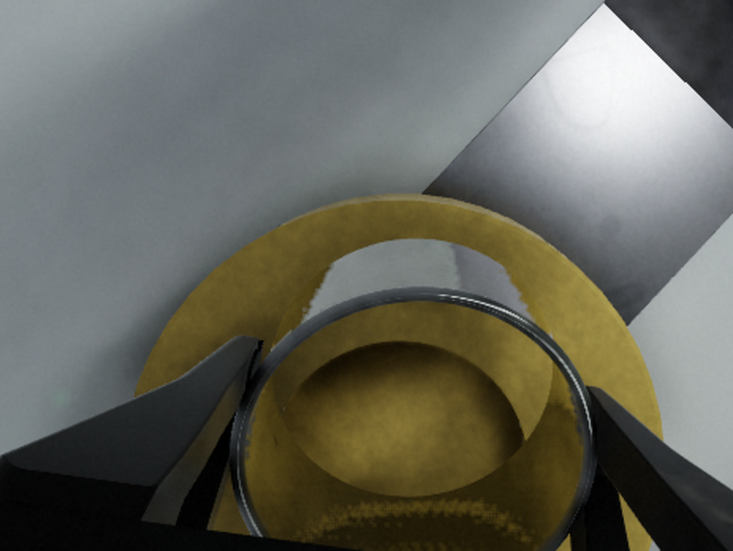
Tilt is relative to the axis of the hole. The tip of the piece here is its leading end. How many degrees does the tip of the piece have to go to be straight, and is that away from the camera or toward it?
11°, away from the camera

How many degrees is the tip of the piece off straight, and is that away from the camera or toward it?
11°, toward the camera

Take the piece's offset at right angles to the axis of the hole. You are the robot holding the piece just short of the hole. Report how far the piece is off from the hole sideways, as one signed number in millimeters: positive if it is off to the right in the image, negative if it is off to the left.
+2 mm

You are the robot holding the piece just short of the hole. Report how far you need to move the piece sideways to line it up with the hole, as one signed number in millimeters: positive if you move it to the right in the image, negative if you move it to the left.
-2 mm

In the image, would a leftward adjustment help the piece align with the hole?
Yes

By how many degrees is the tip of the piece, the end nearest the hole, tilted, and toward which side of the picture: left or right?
3° to the left

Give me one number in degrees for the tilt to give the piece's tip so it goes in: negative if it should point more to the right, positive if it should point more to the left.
-3°

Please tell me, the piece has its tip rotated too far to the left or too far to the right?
Too far to the left.

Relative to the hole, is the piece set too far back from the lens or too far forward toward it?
Too far forward toward the lens, 31 mm.

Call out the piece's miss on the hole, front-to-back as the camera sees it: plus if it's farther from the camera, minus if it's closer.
-31 mm

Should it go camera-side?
No.
